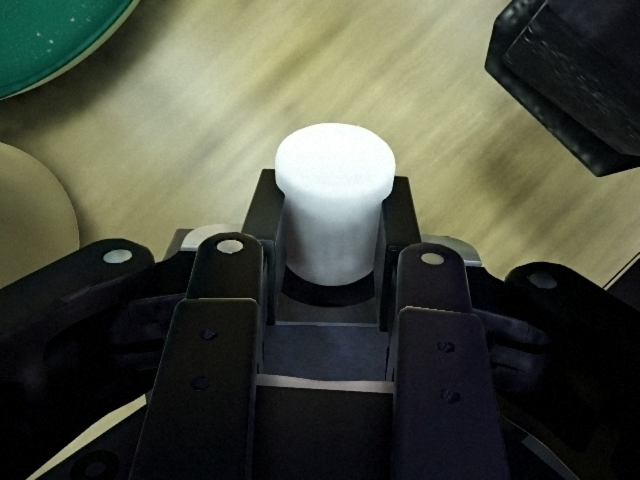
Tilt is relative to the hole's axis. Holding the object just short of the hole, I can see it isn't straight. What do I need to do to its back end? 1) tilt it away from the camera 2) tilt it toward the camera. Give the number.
1

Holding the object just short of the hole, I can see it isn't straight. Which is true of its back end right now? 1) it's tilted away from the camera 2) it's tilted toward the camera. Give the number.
2

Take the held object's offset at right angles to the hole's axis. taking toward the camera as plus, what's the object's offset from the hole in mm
-5 mm
